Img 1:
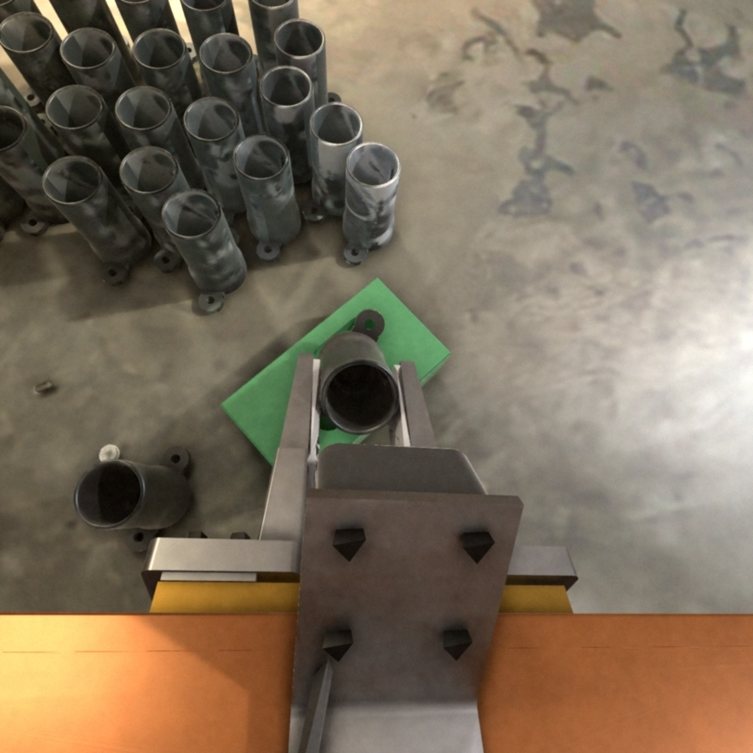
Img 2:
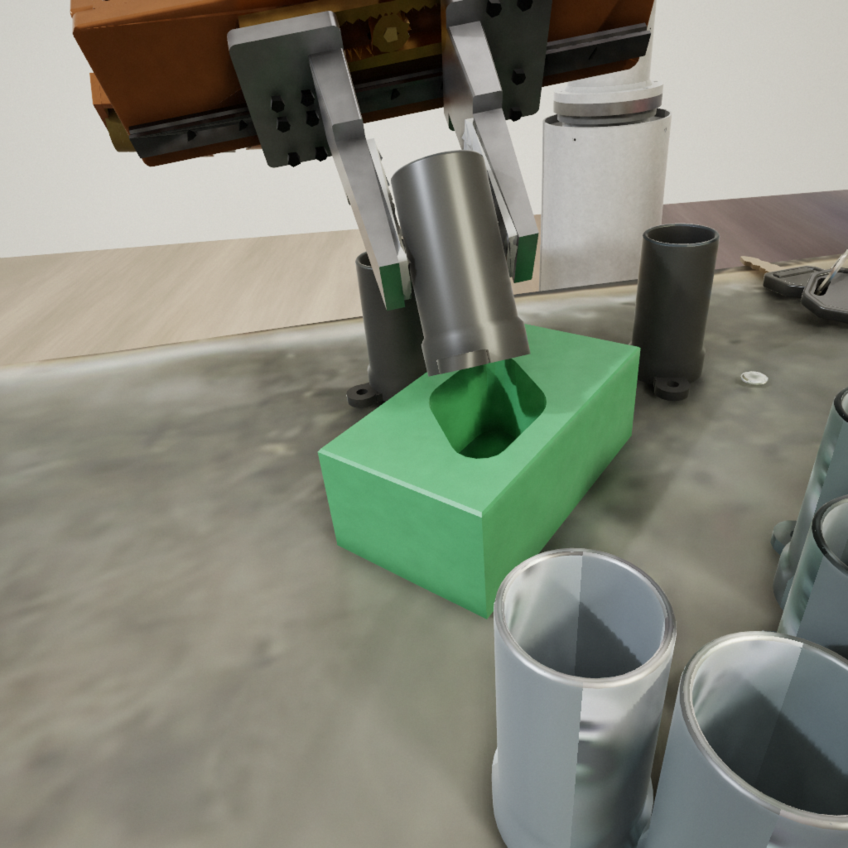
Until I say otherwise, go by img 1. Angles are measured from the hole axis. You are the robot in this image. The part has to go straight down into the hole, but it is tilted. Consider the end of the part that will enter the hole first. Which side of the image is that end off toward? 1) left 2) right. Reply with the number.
1
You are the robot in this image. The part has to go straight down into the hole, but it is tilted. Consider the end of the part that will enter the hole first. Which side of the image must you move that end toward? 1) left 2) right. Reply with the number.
2
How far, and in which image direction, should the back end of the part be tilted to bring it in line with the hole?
4° to the left
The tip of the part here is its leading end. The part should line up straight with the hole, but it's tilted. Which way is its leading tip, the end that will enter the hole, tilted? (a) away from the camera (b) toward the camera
a
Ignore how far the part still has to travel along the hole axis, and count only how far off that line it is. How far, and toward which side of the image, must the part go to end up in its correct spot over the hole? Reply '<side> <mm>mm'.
left 2mm
